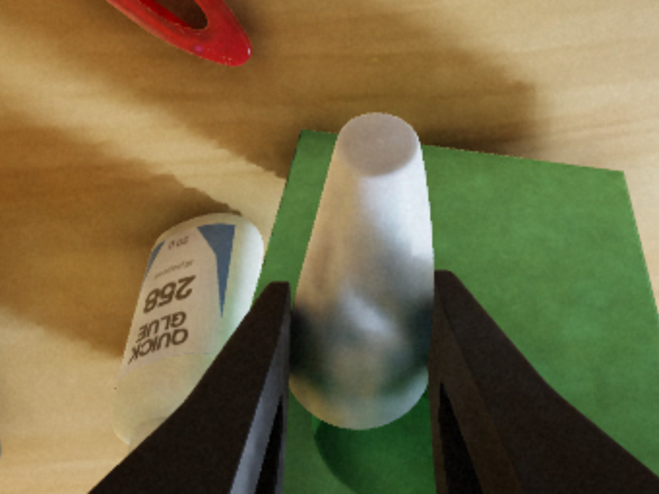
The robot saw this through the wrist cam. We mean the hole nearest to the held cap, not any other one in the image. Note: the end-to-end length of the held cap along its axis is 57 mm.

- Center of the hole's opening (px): (397, 419)
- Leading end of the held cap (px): (356, 356)
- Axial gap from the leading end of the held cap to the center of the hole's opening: 17.2 mm
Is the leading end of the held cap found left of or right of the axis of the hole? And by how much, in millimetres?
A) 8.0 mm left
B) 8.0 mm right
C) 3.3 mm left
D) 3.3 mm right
A
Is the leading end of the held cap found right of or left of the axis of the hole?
Left
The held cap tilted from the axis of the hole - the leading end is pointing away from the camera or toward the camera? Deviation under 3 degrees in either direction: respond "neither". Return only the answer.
Away
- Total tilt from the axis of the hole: 11 degrees
